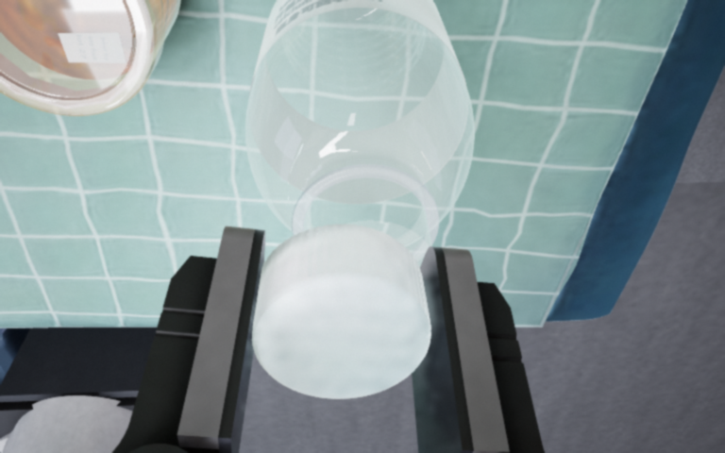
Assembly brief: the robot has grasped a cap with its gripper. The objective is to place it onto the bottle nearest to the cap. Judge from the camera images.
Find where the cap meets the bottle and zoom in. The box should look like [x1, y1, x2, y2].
[180, 150, 470, 440]
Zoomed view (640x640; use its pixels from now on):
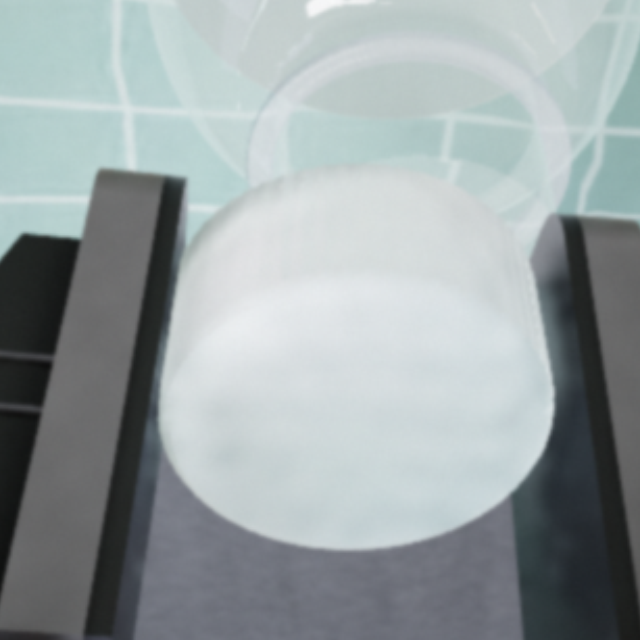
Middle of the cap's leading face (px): [354, 307]
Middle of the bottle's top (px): [415, 270]
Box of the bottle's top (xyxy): [266, 155, 564, 367]
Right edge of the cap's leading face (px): [535, 298]
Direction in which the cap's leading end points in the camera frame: [-0.05, -0.59, 0.81]
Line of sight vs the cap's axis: 43°
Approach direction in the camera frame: [-0.04, -0.65, 0.76]
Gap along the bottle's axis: 5.1 mm
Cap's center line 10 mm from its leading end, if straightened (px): [354, 402]
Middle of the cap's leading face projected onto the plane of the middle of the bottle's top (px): [353, 265]

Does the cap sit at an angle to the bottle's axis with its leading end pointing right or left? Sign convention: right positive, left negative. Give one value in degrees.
-1

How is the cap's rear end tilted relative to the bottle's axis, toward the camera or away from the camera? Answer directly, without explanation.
Toward

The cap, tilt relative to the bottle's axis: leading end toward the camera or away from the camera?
Away

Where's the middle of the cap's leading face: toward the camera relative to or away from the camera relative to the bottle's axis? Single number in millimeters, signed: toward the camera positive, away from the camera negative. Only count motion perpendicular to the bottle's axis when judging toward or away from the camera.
+0.9
